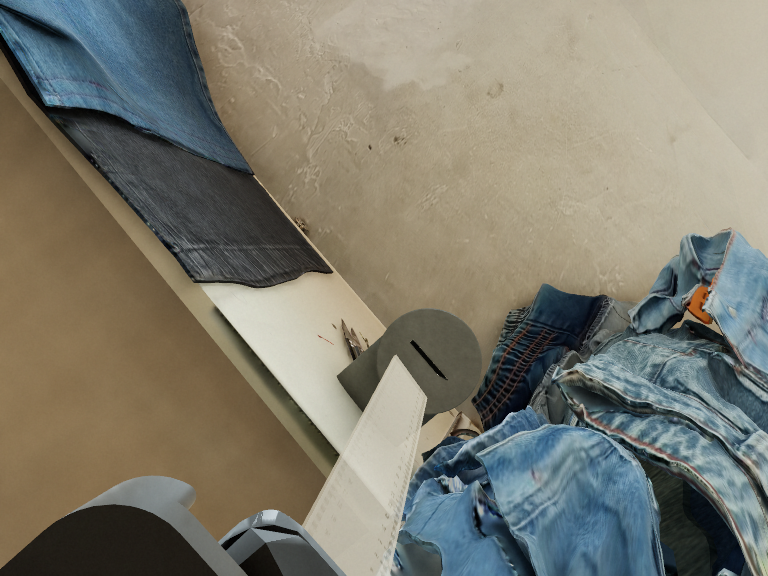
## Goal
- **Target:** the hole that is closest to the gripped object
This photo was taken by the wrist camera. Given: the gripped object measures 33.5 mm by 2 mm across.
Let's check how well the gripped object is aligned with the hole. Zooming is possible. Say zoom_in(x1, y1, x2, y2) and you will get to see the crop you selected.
zoom_in(350, 330, 470, 450)
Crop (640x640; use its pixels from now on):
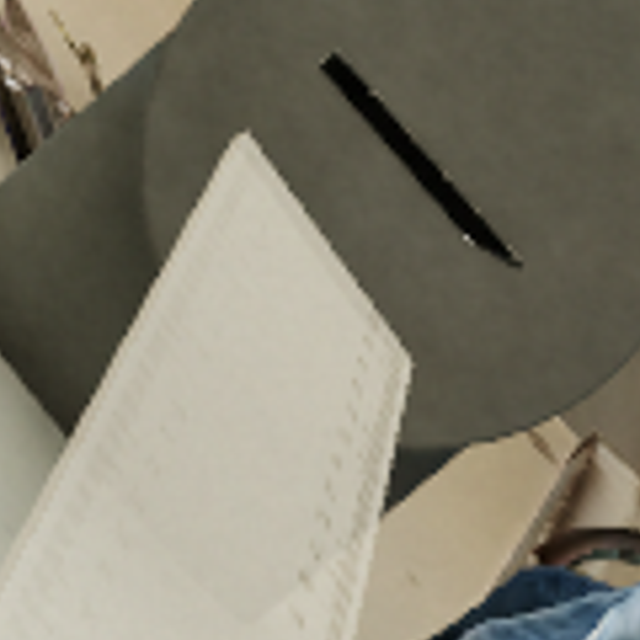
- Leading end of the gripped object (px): (322, 250)
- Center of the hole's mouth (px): (420, 165)
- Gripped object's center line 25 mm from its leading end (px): (305, 298)
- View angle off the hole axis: 2°
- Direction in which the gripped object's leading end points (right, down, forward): [0.11, -0.09, 0.99]
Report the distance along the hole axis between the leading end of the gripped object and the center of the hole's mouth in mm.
Can't tell exactly when looking along the axis: about 0 to 31 mm. A look from the side would settle it.
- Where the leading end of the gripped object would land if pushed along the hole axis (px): (322, 245)
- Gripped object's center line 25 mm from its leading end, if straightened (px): (321, 261)
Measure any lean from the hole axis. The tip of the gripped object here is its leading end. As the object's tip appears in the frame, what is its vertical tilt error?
Tip tilted up
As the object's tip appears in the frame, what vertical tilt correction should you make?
Tip tilted down
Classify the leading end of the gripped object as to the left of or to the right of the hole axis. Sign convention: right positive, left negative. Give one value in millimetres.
-12.0
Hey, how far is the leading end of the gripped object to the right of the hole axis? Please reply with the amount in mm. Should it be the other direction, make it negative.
-12.0
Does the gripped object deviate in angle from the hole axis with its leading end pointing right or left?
Right
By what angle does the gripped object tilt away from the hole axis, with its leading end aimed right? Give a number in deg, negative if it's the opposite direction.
+4
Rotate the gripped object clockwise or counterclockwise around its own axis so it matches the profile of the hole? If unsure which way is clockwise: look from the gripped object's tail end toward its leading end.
Counterclockwise
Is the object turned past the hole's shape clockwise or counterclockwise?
clockwise
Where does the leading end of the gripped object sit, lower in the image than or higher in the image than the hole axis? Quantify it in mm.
9.7 mm lower
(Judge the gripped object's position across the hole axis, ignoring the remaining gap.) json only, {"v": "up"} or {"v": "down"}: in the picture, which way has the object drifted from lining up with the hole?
{"v": "down"}
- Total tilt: 11°
